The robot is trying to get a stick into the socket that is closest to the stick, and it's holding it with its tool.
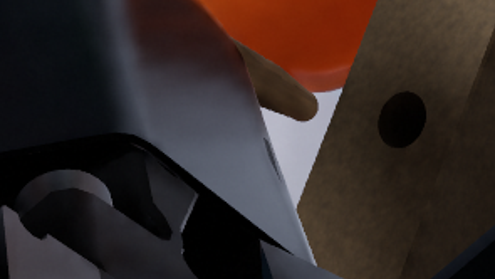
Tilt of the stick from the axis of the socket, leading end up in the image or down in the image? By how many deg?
5 degrees down
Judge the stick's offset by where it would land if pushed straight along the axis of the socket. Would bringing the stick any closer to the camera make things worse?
Yes
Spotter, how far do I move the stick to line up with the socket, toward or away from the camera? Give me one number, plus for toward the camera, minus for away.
-1.0 mm
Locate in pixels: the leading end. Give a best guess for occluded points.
(311, 111)
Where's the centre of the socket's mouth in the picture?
(401, 119)
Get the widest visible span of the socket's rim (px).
59
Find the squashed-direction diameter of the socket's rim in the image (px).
46
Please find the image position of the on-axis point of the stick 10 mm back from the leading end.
(259, 80)
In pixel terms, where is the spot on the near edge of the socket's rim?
(423, 128)
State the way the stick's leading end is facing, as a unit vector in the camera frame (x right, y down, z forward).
[0.54, 0.41, 0.73]
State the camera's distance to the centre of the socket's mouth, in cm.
22.3 cm
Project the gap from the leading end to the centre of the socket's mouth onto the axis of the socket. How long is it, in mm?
17.1 mm
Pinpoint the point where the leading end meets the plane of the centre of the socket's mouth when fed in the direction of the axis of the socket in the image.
(396, 147)
